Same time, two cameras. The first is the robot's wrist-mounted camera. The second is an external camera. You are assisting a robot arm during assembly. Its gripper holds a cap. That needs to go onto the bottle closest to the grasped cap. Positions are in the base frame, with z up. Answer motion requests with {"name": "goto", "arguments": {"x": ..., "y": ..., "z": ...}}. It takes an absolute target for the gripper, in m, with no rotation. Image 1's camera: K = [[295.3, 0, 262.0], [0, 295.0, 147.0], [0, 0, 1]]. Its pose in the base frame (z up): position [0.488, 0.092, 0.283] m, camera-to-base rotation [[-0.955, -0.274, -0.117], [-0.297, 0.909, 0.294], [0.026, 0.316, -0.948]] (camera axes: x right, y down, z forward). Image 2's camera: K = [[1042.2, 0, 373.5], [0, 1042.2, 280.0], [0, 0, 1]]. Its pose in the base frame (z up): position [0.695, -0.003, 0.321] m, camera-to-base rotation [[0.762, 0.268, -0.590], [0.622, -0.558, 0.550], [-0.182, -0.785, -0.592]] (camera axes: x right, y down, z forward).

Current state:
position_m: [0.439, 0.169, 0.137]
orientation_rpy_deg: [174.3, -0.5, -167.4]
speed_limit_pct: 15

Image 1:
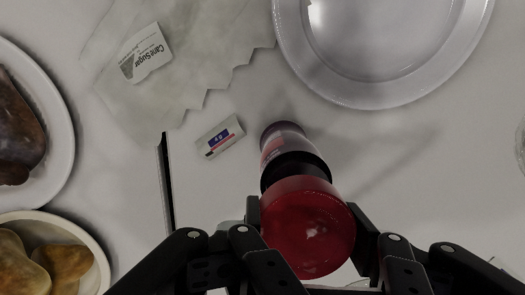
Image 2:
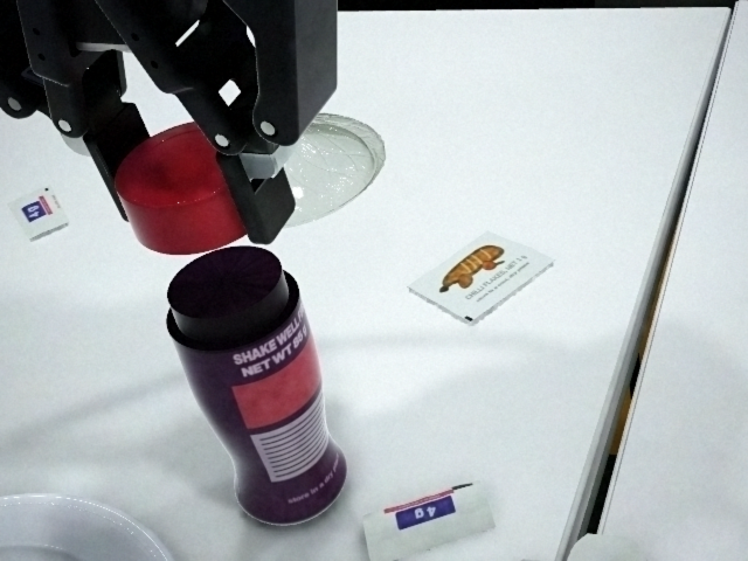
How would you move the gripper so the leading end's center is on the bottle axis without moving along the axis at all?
{"name": "goto", "arguments": {"x": 0.435, "y": 0.170, "z": 0.137}}
